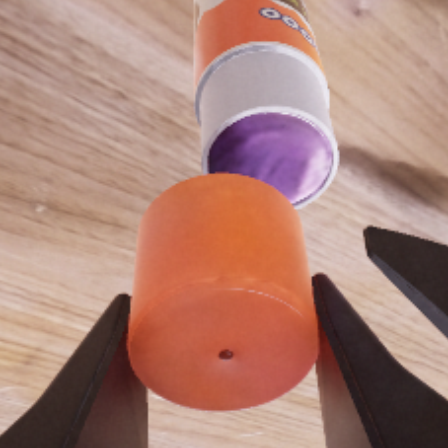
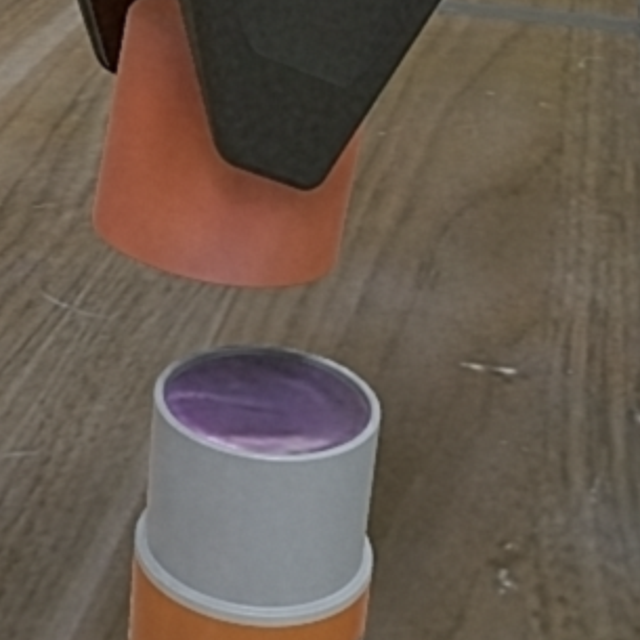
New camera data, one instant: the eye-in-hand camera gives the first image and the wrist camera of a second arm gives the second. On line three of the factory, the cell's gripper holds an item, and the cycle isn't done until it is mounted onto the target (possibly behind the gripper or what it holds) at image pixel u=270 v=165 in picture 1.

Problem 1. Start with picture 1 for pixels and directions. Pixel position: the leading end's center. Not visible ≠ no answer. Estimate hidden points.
[221, 242]
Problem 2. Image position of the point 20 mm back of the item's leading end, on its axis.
[224, 330]
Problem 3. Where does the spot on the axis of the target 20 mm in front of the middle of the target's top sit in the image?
[281, 244]
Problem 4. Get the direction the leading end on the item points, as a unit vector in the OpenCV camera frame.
[-0.10, -0.62, 0.78]
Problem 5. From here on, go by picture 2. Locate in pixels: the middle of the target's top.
[266, 397]
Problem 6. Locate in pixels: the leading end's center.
[213, 236]
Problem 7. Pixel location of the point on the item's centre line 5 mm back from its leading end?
[221, 193]
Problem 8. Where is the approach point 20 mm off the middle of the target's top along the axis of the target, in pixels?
[282, 230]
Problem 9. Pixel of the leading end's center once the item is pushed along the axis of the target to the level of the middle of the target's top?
[204, 360]
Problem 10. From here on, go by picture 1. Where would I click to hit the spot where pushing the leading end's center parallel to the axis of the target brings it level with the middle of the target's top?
[218, 182]
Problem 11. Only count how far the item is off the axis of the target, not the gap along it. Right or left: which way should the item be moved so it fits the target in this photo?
right
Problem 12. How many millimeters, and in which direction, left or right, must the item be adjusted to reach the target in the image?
9.5 mm, right
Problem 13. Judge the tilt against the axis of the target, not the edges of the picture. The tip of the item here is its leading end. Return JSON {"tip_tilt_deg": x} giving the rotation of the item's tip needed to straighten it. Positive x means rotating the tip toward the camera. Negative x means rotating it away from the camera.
{"tip_tilt_deg": 6.4}
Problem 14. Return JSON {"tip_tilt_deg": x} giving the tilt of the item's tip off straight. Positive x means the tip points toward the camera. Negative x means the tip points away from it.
{"tip_tilt_deg": -6.4}
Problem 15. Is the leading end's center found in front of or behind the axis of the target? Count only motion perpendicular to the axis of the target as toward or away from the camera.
behind
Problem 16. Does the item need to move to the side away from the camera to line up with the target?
No
